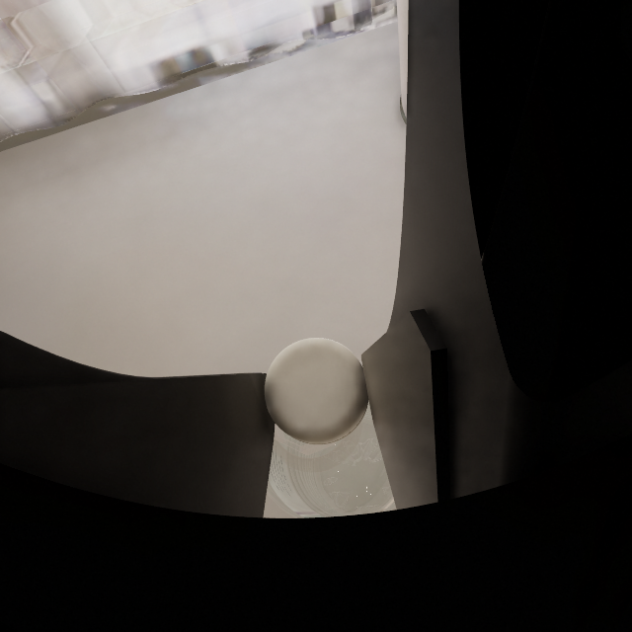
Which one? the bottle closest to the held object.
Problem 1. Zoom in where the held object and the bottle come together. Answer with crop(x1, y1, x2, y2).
crop(240, 320, 410, 490)
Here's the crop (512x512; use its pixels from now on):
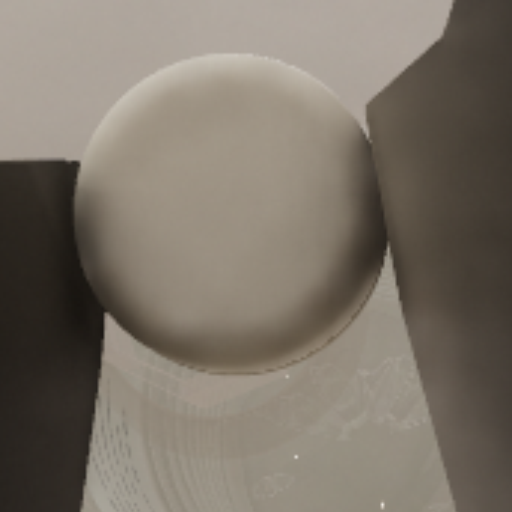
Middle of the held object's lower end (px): (239, 220)
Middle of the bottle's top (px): (190, 272)
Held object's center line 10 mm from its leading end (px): (225, 204)
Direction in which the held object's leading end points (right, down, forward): [0.13, 0.32, 0.94]
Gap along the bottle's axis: 3.1 mm
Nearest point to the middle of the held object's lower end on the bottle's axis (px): (183, 265)
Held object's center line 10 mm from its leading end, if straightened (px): (218, 193)
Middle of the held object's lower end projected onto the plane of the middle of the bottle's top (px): (245, 228)
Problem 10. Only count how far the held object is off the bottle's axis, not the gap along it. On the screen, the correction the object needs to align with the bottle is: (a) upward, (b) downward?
(b) downward
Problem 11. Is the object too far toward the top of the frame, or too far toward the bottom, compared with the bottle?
Too far toward the top
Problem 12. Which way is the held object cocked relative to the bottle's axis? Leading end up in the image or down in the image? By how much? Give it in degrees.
Up, 5.7°
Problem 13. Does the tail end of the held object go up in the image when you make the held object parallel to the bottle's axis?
Yes
